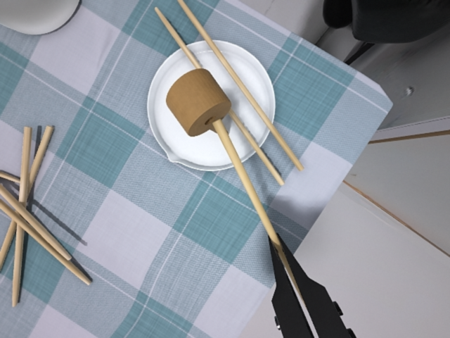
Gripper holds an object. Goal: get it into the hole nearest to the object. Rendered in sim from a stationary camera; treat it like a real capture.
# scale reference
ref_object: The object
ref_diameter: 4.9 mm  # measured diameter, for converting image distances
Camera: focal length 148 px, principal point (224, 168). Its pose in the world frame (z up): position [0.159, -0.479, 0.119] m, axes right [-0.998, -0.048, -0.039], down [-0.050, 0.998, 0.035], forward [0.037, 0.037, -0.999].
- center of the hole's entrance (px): (210, 120)
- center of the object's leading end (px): (216, 120)
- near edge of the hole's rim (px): (208, 118)
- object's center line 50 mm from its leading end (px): (253, 196)
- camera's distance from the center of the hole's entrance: 8.1 cm
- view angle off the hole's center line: 73 degrees
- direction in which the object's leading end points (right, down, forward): [-0.45, -0.83, -0.33]
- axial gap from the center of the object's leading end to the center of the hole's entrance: 2.1 mm
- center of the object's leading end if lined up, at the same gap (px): (212, 123)
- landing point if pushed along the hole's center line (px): (213, 117)
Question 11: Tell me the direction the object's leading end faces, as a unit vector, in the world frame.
[0.47, -0.82, 0.32]
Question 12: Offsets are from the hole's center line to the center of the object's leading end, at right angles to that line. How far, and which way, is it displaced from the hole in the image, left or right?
2.4 mm right
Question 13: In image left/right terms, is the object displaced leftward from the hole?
No
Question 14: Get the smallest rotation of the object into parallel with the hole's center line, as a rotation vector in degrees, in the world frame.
[14, 11, 8]
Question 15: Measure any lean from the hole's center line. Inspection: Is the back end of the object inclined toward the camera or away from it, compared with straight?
The back end is inclined 18° away from the camera.
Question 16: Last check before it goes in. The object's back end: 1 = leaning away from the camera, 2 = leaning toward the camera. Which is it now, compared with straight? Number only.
1
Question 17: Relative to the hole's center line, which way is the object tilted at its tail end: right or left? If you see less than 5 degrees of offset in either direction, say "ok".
left
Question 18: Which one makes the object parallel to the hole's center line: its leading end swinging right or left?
left
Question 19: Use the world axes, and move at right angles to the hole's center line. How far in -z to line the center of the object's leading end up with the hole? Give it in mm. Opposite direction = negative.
0.9
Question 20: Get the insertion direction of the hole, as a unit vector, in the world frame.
[0.62, -0.78, 0.00]
